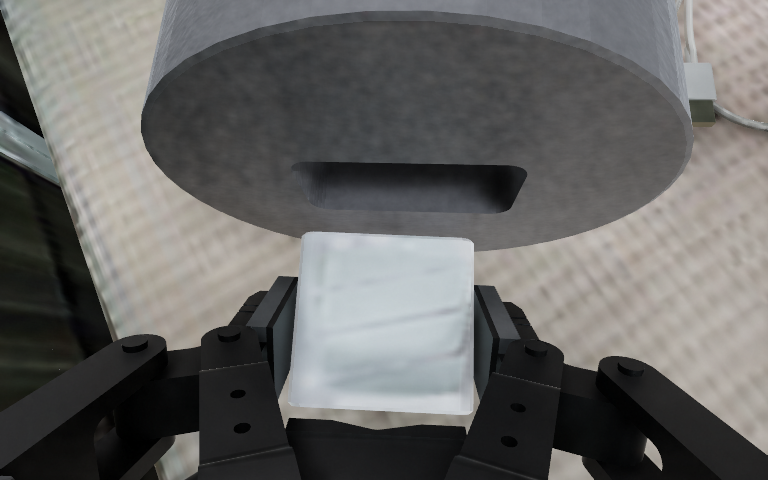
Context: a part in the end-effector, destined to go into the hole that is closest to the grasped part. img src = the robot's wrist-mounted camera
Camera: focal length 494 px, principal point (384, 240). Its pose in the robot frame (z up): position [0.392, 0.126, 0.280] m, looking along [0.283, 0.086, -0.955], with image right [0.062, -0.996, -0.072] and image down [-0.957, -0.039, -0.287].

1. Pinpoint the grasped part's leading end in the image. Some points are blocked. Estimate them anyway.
(387, 243)

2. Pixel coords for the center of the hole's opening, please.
(407, 190)

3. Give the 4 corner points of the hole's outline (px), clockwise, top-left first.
(285, 161), (532, 165), (507, 214), (313, 209)

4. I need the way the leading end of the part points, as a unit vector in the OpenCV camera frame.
[0.05, -0.97, 0.23]

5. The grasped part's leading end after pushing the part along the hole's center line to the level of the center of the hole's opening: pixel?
(388, 225)

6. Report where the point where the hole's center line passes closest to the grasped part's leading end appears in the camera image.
(406, 211)

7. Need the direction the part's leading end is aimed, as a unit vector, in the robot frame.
[1.00, 0.01, 0.06]

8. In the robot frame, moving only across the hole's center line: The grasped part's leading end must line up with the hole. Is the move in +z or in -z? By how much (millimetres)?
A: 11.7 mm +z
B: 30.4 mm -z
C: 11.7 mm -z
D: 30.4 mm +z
D

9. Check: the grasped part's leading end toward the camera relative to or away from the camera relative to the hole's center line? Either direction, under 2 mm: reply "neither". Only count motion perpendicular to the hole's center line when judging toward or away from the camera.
away

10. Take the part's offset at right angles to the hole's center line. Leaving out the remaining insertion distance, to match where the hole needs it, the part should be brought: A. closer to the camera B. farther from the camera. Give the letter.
A

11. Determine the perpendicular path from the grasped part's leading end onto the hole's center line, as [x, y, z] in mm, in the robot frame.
[0.1, -6.9, 30.4]

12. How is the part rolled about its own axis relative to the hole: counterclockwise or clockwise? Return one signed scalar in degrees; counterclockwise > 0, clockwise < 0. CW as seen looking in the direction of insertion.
-3.7
